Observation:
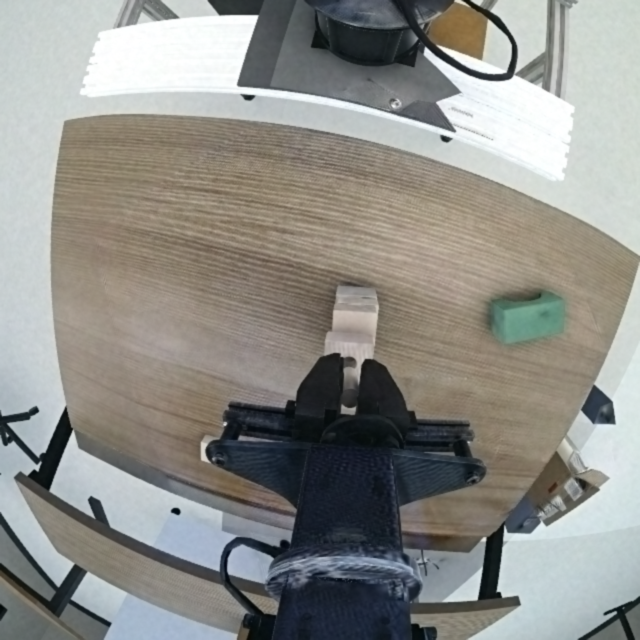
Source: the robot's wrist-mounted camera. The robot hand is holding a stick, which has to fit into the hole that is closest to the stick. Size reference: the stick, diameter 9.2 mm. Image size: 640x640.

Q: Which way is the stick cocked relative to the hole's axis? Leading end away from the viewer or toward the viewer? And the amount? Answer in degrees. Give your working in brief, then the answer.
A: If it were straight, the stick would be seen about 28° from end-on
It's seen about 13° from end-on
Its tail end leans 28 - 13 = 15° toward the viewer, so its leading end points away from the viewer
Answer: 15° away
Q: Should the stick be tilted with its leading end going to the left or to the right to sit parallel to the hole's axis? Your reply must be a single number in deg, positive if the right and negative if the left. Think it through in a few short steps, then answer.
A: Leading end at [348, 374]
30 mm back along its center line: [349, 387]
If it were straight, that would be at [347, 402]
The difference has a component of 1.4 px to the right
At about 1.99 px/mm, that's 1.4 / 1.99 = 0.7 mm
Its tail end leans asin(0.7 / 30) = 1° that way, so its leading end points to the left
Answer: 1
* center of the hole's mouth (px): [349, 364]
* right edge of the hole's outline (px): [356, 364]
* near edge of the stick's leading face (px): [349, 366]
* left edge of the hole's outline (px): [341, 363]
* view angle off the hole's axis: 27°
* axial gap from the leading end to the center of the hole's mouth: 13.1 mm
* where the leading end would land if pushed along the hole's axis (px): [349, 364]
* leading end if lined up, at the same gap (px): [348, 374]
